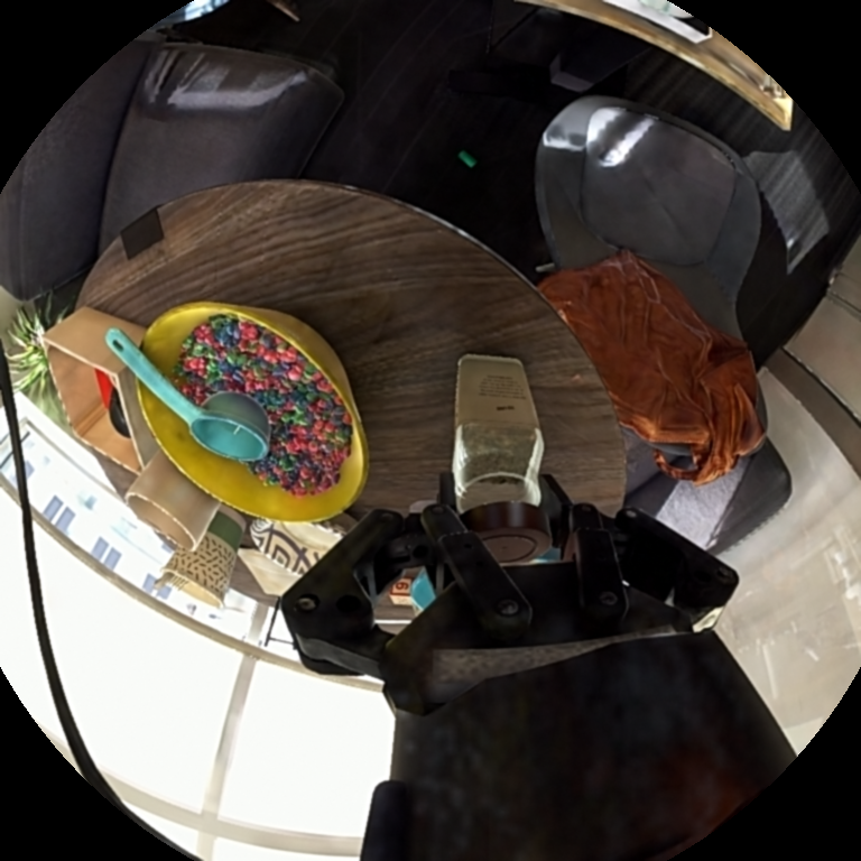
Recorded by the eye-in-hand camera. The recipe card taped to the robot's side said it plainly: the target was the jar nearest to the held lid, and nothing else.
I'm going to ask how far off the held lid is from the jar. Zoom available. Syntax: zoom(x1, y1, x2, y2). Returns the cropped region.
zoom(420, 450, 570, 600)
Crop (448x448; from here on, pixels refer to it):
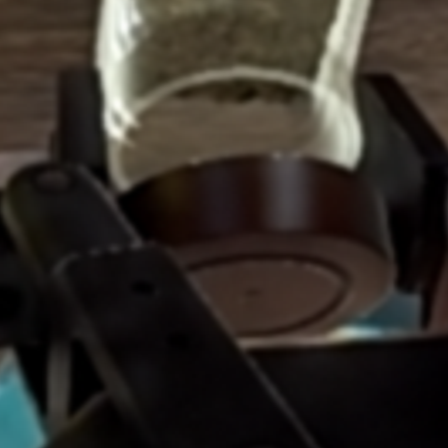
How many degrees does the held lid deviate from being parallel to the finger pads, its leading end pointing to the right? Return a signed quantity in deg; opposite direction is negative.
0
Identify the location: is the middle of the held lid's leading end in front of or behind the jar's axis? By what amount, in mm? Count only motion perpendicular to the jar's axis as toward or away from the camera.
10.1 mm behind
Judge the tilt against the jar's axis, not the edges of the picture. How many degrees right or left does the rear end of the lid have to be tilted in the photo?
2° left.
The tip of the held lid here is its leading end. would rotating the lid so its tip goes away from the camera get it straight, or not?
yes
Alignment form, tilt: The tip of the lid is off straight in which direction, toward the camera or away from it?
The tip is off straight by 6° toward the camera.
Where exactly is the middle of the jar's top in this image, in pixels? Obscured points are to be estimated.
[234, 155]
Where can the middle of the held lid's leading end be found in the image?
[240, 228]
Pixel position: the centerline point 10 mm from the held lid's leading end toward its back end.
[245, 286]
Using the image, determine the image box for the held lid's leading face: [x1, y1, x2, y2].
[96, 152, 383, 288]
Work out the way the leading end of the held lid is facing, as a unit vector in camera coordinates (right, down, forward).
[0.04, -0.71, 0.70]
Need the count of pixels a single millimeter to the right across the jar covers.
6.7
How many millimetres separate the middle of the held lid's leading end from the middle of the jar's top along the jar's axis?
6.5 mm
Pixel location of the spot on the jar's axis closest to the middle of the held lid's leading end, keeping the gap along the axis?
[236, 190]
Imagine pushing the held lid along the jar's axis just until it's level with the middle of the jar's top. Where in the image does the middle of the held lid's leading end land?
[238, 194]
